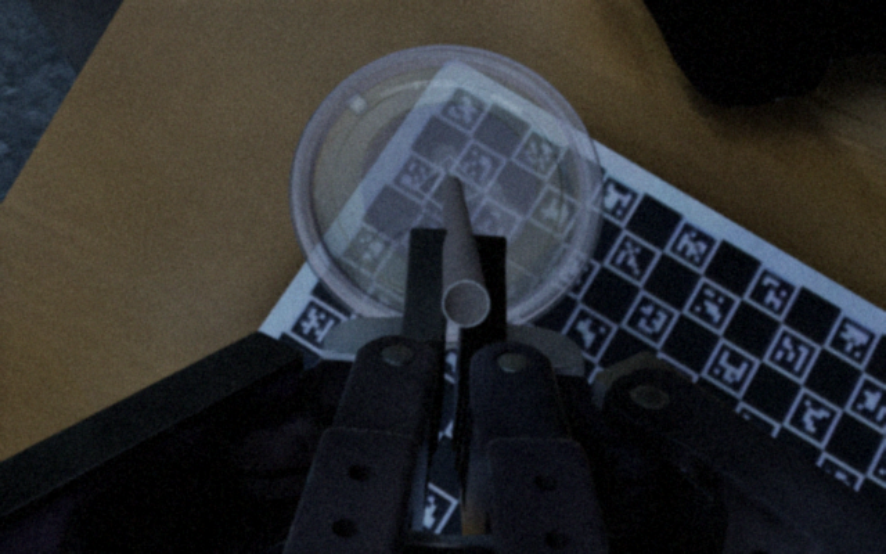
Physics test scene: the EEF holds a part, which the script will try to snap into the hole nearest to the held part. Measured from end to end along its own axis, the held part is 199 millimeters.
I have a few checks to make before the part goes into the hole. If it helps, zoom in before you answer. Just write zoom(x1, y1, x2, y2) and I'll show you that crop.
zoom(380, 120, 530, 270)
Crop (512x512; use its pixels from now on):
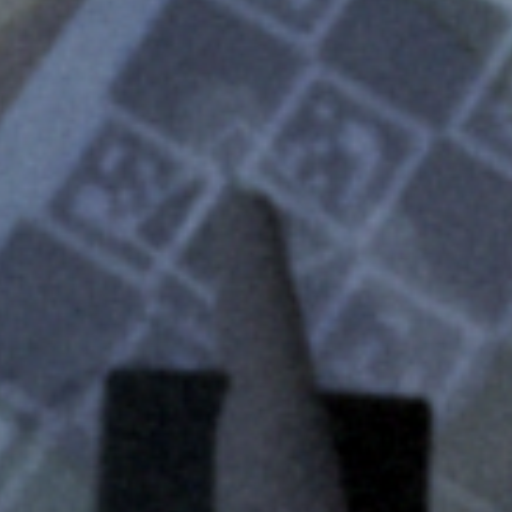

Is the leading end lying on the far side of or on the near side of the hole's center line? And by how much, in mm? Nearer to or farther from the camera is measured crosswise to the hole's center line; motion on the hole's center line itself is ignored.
1.0 mm to the near side

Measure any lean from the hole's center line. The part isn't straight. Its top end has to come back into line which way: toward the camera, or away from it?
away
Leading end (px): x=247, y=219
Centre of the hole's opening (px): x=246, y=213
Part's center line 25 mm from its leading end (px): x=249, y=240
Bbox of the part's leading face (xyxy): [215, 186, 279, 251]
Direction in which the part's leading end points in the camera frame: [0.00, -0.16, 0.99]
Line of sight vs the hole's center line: 20.3°
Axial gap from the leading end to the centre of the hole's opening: 1.2 mm
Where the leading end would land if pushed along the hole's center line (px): x=246, y=223
